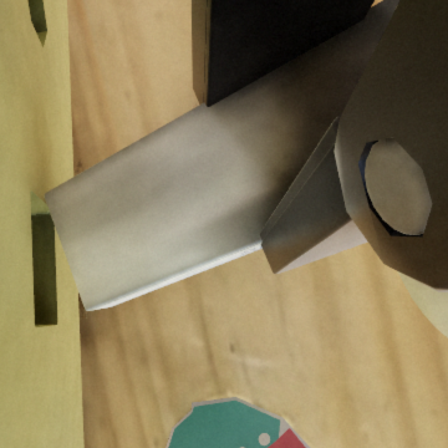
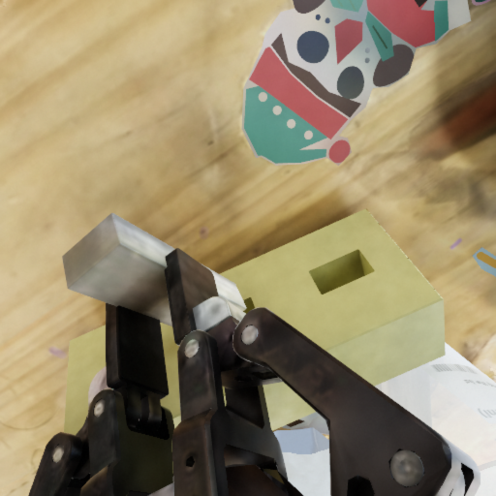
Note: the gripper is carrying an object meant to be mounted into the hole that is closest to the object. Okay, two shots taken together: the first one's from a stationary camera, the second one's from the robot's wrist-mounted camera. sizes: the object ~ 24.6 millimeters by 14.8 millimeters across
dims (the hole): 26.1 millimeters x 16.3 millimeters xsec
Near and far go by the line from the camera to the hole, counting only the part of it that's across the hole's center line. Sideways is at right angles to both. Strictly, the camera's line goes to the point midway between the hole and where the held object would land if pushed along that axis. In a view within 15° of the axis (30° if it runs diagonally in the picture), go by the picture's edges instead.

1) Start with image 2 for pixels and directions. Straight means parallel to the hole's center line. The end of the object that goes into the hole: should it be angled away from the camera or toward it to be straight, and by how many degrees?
Toward the camera, 9.5°

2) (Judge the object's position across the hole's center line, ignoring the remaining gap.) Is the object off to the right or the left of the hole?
It's off to the left.

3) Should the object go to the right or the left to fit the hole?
It should go to the right.

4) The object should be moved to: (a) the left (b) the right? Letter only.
b

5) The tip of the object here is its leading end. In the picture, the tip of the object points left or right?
right

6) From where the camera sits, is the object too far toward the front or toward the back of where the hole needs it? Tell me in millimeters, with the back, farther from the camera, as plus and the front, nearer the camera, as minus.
+1.8 mm

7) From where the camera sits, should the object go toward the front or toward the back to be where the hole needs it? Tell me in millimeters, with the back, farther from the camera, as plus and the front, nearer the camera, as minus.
-1.8 mm

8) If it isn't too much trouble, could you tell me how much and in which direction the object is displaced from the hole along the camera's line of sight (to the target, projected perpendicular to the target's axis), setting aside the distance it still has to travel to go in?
1.8 mm away from the camera

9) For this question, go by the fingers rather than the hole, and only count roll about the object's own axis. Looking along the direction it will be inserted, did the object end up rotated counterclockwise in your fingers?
Yes

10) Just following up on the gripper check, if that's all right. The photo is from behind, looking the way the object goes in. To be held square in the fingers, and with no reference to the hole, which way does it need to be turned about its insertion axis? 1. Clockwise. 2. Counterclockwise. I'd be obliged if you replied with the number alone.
1
